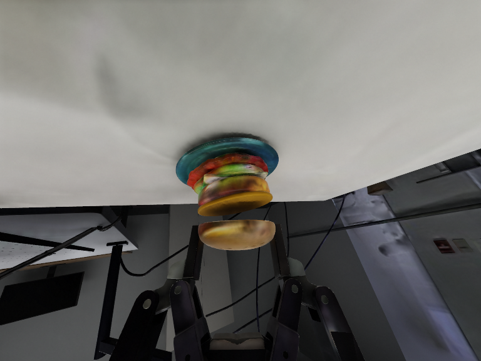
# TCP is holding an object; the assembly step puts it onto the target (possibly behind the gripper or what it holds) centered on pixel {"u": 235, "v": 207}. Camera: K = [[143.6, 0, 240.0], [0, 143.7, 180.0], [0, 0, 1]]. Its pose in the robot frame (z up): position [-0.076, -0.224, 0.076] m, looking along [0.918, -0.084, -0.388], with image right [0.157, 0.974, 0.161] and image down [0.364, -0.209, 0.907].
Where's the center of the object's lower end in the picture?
(237, 223)
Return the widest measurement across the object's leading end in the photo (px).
75
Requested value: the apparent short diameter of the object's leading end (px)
7
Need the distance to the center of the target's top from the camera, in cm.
13.6 cm
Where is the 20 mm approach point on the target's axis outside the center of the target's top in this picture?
(238, 230)
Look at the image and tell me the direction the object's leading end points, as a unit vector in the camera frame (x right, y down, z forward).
[-0.03, -0.93, 0.37]
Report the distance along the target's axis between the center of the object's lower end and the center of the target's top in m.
0.0138 m
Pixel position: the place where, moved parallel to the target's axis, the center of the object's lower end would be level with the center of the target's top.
(235, 208)
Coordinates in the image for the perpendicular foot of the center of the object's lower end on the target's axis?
(237, 223)
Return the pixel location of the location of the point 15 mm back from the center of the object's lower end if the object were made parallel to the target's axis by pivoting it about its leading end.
(239, 241)
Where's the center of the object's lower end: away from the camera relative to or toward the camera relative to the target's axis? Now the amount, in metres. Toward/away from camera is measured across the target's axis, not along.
Can't tell exactly from this view: somewhere between 0.0090 m toward and 0.0090 m away. I'd look again from closer, or from another side.
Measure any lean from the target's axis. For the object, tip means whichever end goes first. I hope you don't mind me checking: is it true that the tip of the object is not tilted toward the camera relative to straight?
No
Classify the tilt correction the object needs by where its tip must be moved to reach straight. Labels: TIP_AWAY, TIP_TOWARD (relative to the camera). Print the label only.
TIP_AWAY
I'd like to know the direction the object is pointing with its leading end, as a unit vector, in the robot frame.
[-0.01, 0.14, -0.99]
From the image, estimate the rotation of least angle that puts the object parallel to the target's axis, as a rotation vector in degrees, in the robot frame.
[-8, 0, 0]
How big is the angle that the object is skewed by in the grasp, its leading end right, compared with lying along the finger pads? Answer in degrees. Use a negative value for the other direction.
0
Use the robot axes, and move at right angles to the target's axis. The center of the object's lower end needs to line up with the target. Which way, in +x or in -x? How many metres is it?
Hard to tell from this view: probably between 0.0100 m -x and 0.0050 m +x. I'd look again from closer, or from another side.
